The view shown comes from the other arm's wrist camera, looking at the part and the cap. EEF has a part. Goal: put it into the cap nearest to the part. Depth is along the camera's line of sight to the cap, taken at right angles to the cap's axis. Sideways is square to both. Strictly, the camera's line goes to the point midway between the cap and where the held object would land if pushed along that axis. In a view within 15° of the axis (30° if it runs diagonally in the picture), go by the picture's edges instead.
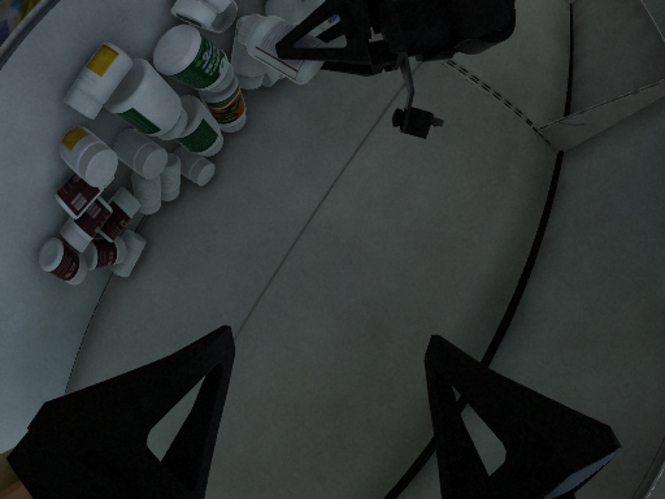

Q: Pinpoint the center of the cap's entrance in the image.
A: [224, 16]
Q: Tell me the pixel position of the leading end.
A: [249, 28]
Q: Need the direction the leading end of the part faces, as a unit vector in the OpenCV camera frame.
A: [-0.81, -0.57, -0.16]
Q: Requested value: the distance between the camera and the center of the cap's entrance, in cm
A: 33.4 cm
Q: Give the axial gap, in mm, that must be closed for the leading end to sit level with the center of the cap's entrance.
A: 34.9 mm
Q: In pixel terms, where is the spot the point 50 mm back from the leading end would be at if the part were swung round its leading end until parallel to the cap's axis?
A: [290, 44]
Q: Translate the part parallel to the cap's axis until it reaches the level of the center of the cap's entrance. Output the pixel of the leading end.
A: [223, 20]
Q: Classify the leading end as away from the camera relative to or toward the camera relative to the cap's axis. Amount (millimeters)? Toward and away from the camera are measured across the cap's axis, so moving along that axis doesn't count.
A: away, 2.3 mm
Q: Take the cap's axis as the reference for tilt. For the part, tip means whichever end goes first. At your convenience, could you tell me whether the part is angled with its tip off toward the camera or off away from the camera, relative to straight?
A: Toward
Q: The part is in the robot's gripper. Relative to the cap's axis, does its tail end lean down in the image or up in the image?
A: down
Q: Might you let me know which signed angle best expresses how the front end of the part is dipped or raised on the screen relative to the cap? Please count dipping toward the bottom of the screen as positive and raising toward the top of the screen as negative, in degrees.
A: -7°
